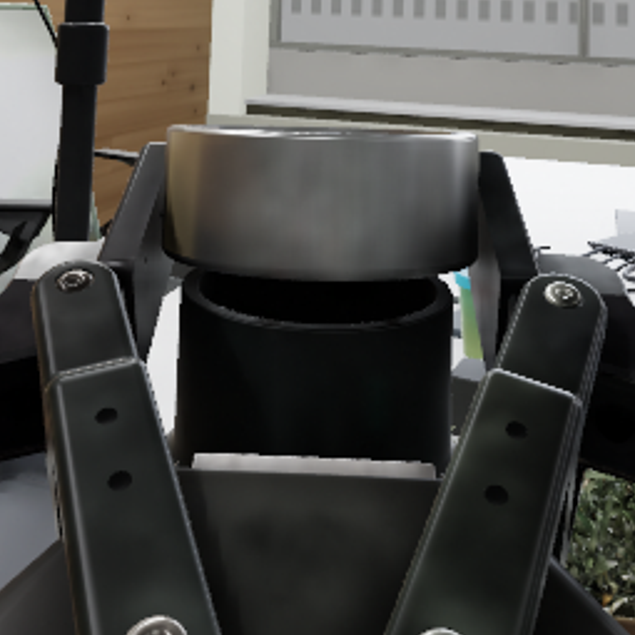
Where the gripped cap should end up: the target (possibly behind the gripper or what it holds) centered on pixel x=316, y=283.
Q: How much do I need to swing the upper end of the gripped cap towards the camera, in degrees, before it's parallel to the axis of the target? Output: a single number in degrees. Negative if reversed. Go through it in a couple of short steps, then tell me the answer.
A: If it were straight, the gripped cap would be seen about 76° from end-on
It's seen about 82° from end-on
Its upper end leans 82 - 76 = 6° further from the camera, so its bottom points nearer to the camera
Final answer: 6

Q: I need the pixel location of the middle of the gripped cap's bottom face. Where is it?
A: (319, 255)

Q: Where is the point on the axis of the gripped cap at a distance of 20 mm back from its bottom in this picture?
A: (322, 140)

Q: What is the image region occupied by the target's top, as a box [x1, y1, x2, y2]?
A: [181, 248, 454, 330]

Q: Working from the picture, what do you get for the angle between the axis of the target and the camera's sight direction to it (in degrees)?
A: 74°

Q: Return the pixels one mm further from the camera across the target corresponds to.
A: 1.6

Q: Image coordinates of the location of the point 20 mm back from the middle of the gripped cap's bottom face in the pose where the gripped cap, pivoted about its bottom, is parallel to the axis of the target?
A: (323, 141)

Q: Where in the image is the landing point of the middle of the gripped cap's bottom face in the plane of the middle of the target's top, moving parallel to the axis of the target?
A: (318, 285)
